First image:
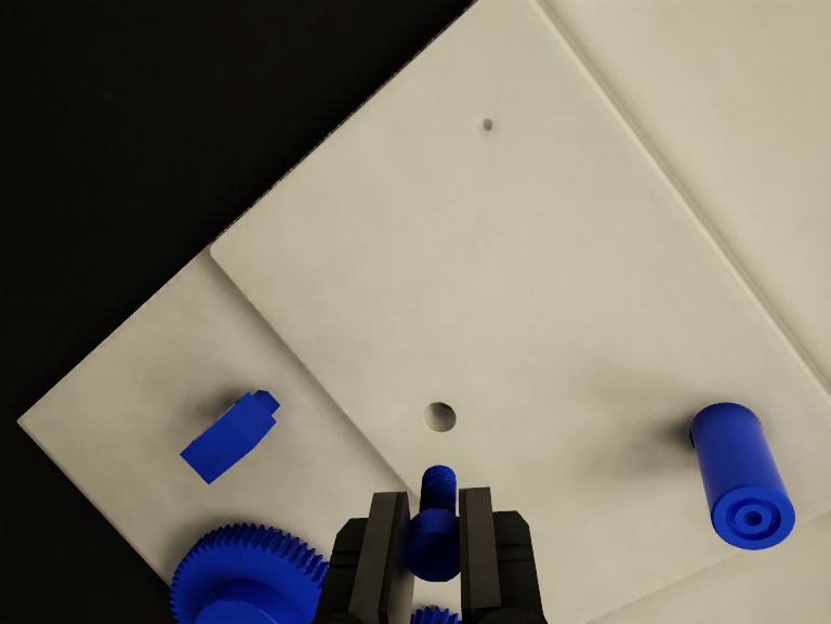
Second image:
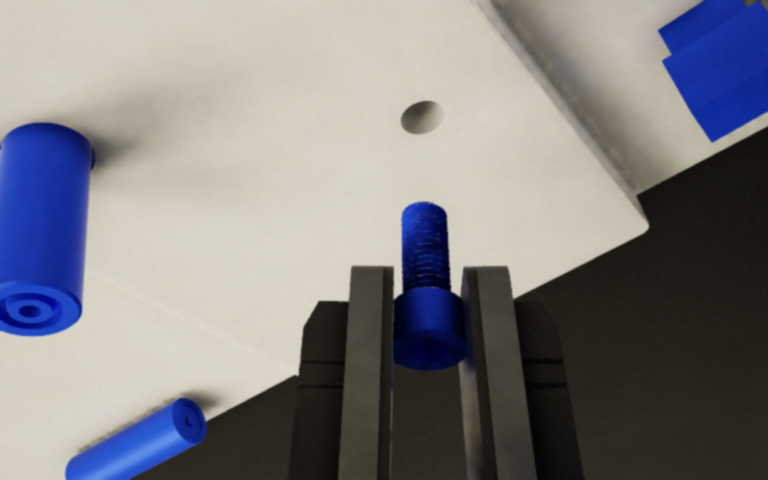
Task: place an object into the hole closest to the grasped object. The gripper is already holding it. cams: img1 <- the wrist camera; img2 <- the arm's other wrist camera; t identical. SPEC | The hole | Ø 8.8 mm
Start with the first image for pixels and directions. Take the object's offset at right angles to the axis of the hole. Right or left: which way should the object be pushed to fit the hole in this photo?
It should be pushed to the left.

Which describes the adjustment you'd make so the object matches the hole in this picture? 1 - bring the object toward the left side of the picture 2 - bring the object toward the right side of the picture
1

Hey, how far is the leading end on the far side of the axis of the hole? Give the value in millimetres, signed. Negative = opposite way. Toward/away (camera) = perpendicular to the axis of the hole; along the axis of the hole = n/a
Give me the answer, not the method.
0.0

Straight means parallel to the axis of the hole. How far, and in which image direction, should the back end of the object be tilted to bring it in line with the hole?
10° to the left

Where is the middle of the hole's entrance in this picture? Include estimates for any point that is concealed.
[439, 417]

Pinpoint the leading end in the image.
[439, 479]

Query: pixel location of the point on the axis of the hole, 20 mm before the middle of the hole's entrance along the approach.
[423, 455]

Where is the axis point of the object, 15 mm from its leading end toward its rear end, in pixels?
[437, 517]

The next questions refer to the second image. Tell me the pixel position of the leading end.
[424, 215]

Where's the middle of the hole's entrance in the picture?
[423, 118]

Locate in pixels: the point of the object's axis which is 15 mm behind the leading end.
[426, 282]

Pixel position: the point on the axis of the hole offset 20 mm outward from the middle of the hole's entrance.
[444, 192]

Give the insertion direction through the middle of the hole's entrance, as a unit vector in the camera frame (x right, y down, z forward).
[-0.17, -0.78, 0.61]

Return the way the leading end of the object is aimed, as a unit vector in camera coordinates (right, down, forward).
[0.00, -0.77, 0.63]

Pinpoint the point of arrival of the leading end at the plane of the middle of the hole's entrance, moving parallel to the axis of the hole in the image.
[397, 112]

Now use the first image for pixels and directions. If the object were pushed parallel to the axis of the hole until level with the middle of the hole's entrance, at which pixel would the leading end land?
[459, 426]

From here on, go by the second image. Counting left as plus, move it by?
-4.7 mm

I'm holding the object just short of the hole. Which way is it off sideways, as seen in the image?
Left.
